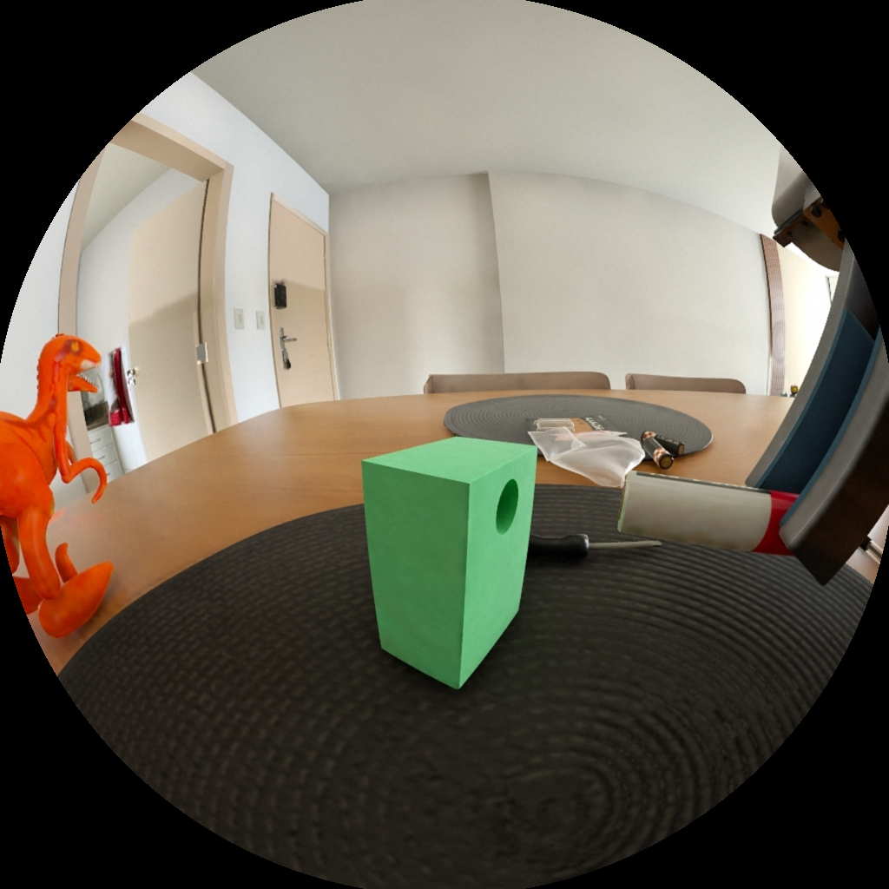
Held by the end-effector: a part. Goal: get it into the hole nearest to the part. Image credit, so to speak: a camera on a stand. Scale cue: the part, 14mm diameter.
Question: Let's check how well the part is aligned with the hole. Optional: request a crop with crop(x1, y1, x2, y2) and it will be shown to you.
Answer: crop(480, 340, 870, 730)
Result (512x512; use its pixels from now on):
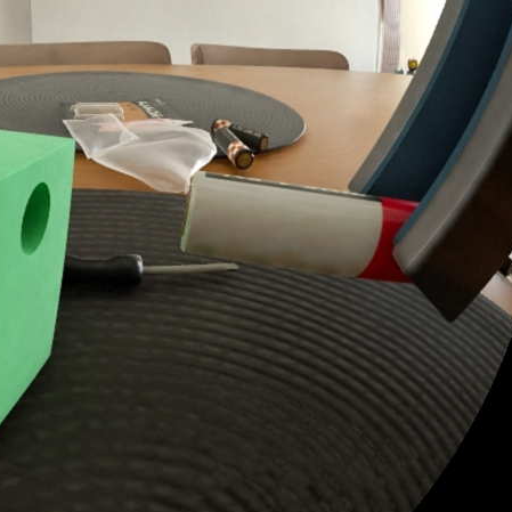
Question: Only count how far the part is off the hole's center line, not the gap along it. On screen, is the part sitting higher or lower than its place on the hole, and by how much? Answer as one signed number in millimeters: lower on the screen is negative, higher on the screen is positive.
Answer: +6.4 mm
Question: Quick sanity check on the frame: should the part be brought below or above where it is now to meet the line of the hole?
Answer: Below
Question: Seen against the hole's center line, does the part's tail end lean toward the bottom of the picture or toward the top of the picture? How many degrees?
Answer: 0°
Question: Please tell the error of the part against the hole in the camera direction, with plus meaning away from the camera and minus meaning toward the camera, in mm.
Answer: -2.8 mm
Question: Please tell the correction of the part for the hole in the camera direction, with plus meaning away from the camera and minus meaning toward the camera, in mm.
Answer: +2.8 mm
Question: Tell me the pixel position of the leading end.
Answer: [185, 210]
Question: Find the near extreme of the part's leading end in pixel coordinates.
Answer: [186, 208]
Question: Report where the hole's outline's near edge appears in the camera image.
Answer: [22, 217]
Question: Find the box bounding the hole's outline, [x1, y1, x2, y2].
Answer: [20, 182, 50, 255]
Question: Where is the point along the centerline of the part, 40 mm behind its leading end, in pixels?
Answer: [384, 239]
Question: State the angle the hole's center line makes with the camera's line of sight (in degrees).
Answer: 70°
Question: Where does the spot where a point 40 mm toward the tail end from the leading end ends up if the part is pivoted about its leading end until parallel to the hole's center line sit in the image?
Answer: [385, 237]
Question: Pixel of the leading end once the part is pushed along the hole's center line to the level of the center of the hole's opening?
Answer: [38, 186]
